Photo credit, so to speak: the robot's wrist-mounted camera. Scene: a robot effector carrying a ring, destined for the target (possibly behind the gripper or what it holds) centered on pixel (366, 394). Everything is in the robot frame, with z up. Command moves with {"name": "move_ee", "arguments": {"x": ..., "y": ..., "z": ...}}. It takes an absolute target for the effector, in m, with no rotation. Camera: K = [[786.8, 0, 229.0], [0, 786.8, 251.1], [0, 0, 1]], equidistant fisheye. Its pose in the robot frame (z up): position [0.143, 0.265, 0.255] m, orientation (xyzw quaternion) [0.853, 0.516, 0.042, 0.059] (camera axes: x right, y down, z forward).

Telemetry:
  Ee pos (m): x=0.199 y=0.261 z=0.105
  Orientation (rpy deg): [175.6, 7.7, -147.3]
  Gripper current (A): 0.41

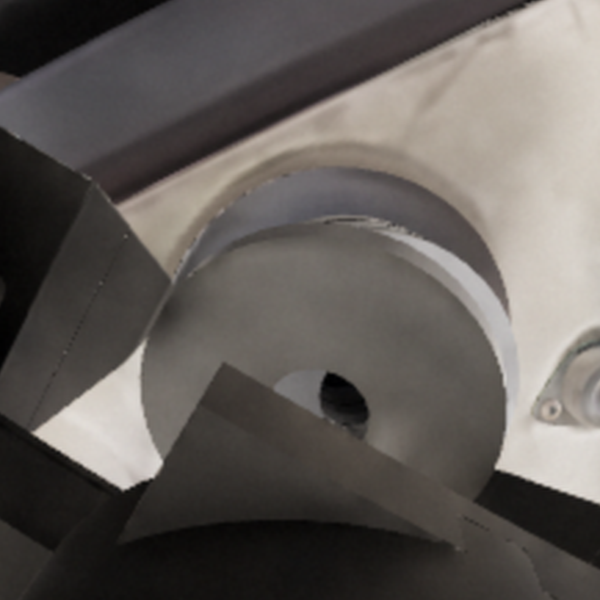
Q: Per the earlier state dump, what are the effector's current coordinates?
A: x=0.199 y=0.261 z=0.105
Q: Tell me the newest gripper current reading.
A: 0.41 A
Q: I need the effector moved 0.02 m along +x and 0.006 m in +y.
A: {"name": "move_ee", "arguments": {"x": 0.219, "y": 0.267, "z": 0.105}}
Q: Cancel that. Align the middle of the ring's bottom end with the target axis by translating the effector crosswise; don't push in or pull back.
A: {"name": "move_ee", "arguments": {"x": 0.209, "y": 0.269, "z": 0.105}}
